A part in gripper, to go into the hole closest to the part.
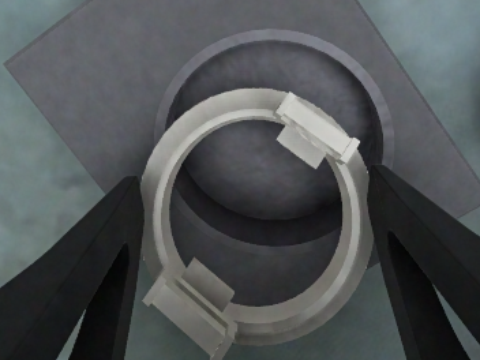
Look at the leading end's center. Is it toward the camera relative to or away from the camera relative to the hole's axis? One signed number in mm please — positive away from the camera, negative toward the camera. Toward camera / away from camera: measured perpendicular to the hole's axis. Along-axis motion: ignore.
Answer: 10

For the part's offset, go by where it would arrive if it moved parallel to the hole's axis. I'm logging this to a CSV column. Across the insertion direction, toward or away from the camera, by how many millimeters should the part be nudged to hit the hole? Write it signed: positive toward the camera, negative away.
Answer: 10

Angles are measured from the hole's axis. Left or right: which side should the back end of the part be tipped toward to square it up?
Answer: Left

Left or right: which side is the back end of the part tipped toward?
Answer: Right

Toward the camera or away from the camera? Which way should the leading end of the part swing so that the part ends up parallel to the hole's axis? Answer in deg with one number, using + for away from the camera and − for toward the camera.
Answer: -27

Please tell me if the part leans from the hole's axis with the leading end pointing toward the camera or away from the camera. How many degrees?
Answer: Away, 27°
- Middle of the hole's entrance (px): (271, 147)
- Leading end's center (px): (255, 205)
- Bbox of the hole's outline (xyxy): [164, 40, 382, 246]
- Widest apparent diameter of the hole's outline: 220 px
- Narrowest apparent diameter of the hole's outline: 205 px
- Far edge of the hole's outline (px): (266, 246)
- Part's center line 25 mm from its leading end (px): (256, 216)
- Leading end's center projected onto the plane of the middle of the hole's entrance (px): (257, 177)
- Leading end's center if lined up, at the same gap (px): (271, 171)
